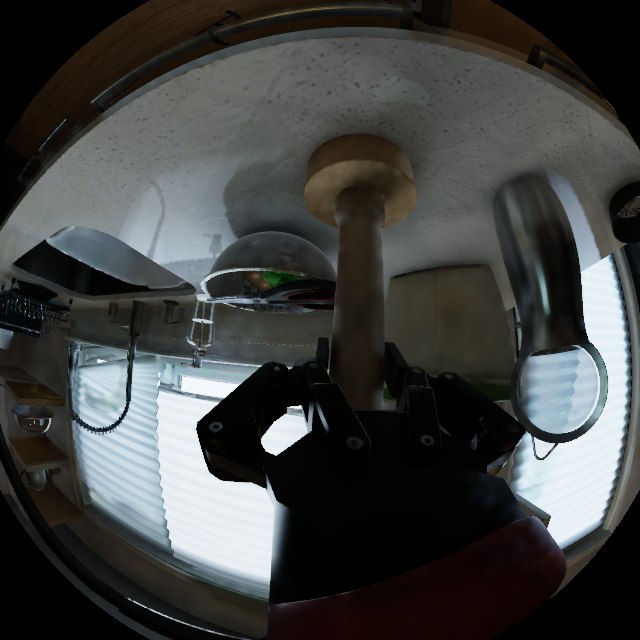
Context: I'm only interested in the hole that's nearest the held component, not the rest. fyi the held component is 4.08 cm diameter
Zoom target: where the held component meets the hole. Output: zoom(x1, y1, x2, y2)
zoom(270, 130, 550, 410)
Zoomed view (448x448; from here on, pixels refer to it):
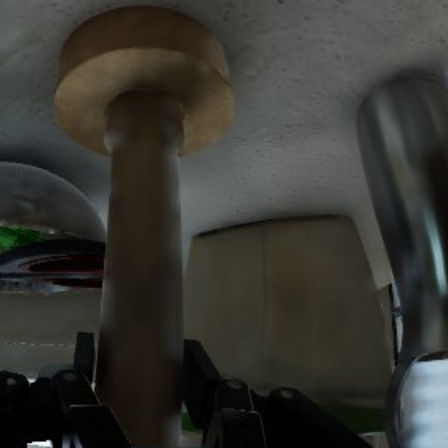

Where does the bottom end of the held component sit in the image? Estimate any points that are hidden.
(143, 114)

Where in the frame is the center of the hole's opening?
(144, 114)

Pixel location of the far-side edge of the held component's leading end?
(144, 136)

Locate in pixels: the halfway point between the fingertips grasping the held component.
(136, 355)

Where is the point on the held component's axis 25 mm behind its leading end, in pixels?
(144, 151)

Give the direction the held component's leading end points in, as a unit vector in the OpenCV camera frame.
[0.07, -0.97, 0.22]

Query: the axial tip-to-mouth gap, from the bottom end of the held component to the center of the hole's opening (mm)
2 mm

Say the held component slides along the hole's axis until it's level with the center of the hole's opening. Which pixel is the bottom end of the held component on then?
(143, 111)

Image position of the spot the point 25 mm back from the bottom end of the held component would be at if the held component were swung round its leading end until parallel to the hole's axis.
(145, 152)

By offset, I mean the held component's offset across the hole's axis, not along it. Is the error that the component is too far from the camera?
No

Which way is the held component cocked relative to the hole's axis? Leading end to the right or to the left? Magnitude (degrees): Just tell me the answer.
Right, 1 degree

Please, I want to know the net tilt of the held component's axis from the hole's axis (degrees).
1 degree
